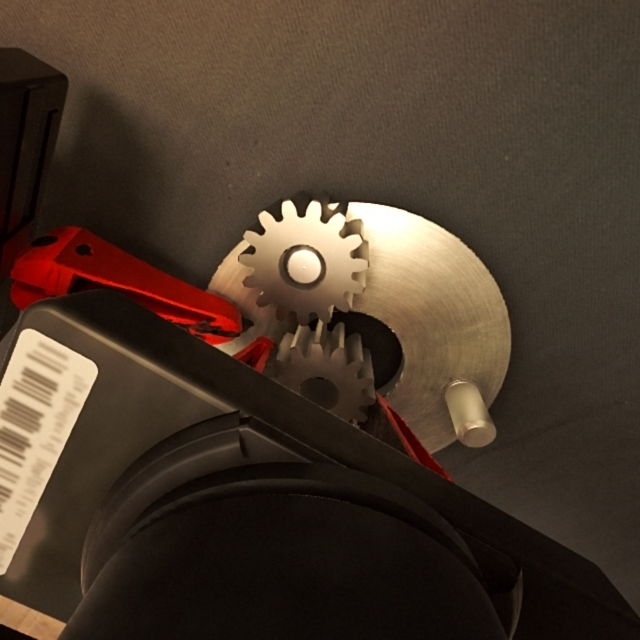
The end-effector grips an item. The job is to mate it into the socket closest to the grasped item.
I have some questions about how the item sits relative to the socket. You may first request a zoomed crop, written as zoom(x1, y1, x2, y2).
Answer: zoom(110, 180, 420, 490)
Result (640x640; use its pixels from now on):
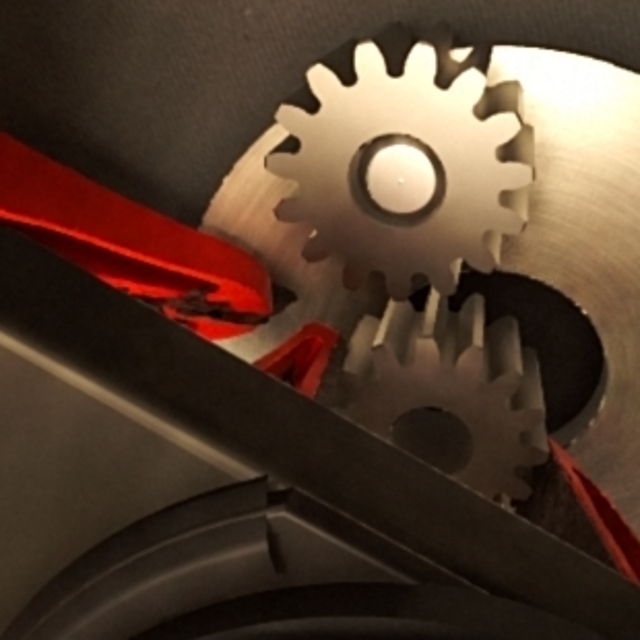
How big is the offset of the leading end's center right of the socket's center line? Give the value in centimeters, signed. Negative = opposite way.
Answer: -1.0
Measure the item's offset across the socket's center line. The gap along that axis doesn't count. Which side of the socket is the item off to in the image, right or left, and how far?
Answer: Left, 10 mm
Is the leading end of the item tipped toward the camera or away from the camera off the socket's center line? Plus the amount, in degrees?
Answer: Away, 7°
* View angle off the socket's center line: 34°
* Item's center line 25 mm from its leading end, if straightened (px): (424, 456)
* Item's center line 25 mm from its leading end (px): (430, 443)
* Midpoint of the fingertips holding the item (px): (447, 386)
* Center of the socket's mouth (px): (488, 376)
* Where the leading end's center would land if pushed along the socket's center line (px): (441, 368)
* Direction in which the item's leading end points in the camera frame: [0.07, -0.34, 0.94]
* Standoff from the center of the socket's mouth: 0.4 cm
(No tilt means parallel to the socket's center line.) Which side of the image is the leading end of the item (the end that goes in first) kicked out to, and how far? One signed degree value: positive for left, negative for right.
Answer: 2°
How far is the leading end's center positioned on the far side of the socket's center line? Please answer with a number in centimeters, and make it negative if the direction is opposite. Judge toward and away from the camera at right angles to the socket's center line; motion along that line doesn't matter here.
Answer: 0.0
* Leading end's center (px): (439, 379)
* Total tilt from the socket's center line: 7°
